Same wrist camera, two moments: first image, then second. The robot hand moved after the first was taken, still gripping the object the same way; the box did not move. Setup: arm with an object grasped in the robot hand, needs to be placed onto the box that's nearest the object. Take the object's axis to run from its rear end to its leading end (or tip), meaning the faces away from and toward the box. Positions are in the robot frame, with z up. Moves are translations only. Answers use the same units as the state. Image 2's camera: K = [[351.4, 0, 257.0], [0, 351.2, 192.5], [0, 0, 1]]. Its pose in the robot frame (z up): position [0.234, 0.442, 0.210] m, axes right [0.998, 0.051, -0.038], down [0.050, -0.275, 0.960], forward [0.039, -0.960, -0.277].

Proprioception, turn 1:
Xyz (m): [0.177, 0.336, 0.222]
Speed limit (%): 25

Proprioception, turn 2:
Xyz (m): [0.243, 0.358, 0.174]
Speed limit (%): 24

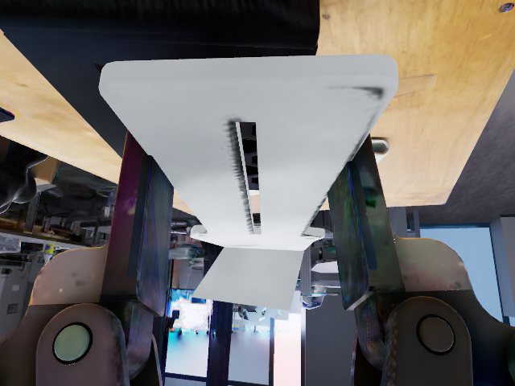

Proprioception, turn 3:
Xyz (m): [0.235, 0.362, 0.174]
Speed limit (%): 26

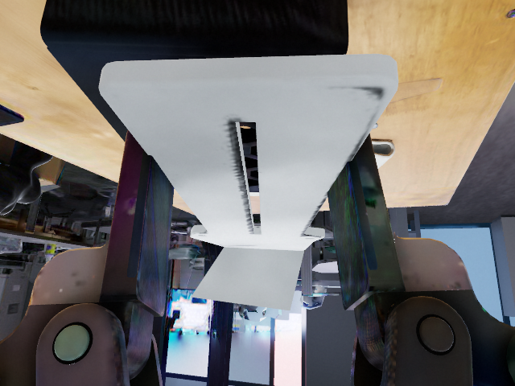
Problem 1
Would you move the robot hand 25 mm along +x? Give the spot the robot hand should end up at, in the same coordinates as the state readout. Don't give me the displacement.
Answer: [0.260, 0.362, 0.174]
